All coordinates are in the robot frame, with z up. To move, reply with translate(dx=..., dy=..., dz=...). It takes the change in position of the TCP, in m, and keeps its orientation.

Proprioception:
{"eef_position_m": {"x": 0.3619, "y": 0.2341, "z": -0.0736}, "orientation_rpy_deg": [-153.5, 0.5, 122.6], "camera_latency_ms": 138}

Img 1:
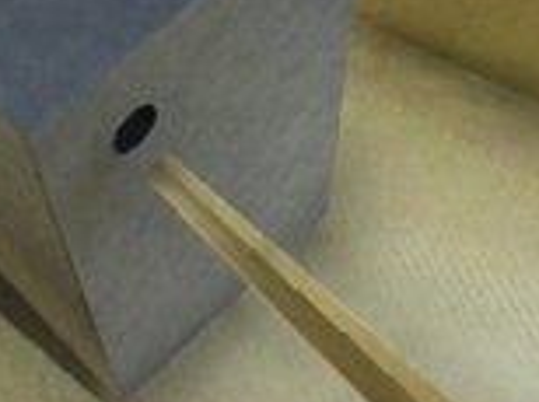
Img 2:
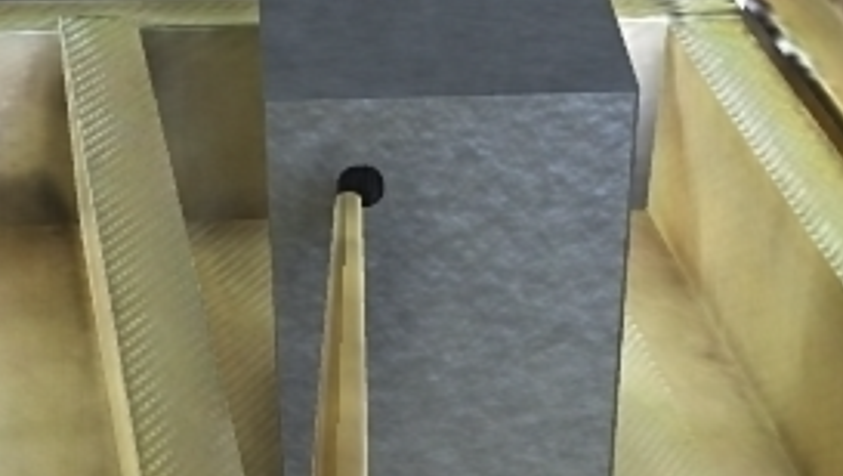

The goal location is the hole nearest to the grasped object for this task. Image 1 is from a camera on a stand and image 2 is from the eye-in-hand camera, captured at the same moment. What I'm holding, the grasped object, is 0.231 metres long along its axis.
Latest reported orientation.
[-153.5, 0.5, 122.6]
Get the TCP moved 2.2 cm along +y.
translate(dx=0.0000, dy=0.0220, dz=0.0000)
